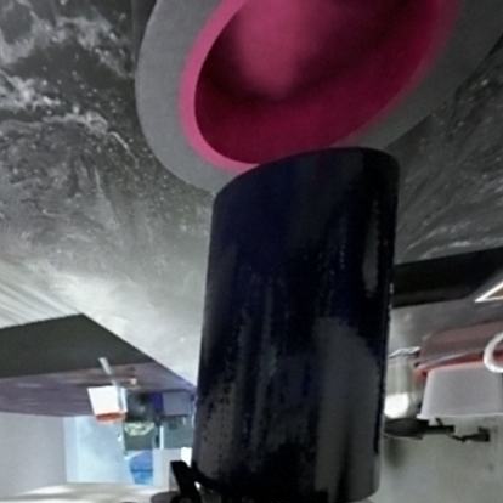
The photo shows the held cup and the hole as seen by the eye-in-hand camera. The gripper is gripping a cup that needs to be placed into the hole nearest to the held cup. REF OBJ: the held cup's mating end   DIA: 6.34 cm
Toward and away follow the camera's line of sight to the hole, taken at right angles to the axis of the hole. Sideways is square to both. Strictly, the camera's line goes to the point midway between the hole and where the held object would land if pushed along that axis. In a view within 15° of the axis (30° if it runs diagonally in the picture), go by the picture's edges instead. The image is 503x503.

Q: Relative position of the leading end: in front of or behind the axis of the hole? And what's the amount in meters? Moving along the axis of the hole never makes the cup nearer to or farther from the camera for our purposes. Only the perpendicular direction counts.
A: Behind, 0.017 m
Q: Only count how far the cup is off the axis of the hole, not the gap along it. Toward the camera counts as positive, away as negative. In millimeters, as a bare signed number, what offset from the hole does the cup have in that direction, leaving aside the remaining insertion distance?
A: -17
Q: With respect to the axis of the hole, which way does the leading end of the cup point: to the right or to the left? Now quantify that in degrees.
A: Right, 5.0°
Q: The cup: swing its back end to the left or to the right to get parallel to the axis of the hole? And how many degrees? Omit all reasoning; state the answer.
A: Right, 5.0°
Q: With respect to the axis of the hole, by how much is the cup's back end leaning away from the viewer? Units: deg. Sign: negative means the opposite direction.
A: 11.6
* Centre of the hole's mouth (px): x=301, y=85
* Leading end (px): x=298, y=189
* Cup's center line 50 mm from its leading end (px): x=287, y=337
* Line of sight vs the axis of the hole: 51.3°
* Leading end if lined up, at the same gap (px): x=301, y=156
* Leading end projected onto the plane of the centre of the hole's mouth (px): x=298, y=126
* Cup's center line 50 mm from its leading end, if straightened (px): x=299, y=332
